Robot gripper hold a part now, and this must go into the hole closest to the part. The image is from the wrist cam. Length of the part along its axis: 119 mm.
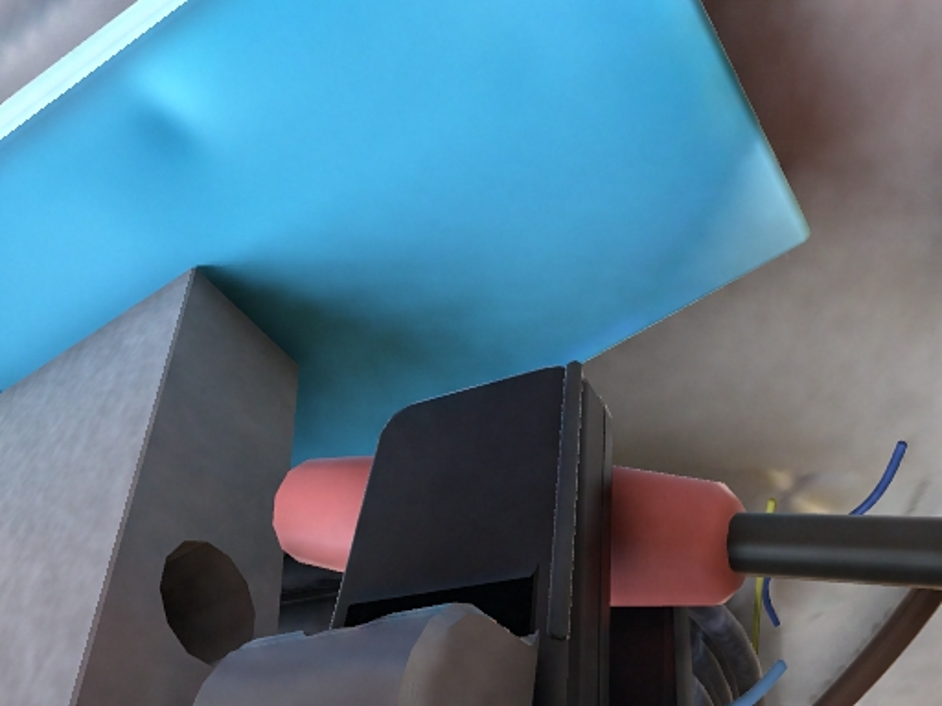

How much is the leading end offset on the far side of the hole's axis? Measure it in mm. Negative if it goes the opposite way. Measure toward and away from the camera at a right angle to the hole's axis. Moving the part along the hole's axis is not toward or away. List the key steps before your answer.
Leading end at (301, 510), hole at (210, 601)
Gap along the axis ≈ 13.2 mm
Pushed straight in, it lands at (216, 555)
Its miss has a component of 24.9 px away from the camera
Scale that way ≈ 5.5 px/mm
Offset = 24.9 / 5.5 = 4.5 mm
Answer: 4.5
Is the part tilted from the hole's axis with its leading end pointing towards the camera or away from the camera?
Away
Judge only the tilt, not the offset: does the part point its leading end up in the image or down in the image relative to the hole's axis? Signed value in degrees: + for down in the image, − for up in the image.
-21
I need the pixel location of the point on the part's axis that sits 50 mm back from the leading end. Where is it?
(721, 535)
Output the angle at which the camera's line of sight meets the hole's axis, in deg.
52 deg
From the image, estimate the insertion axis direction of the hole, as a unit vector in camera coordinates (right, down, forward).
[-0.84, 0.47, 0.26]
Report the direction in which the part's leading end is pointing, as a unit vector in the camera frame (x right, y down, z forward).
[-0.81, 0.07, 0.58]
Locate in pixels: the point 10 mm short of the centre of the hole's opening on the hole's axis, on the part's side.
(277, 567)
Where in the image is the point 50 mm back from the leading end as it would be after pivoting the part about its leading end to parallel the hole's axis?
(689, 304)
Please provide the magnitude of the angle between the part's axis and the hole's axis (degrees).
30 deg
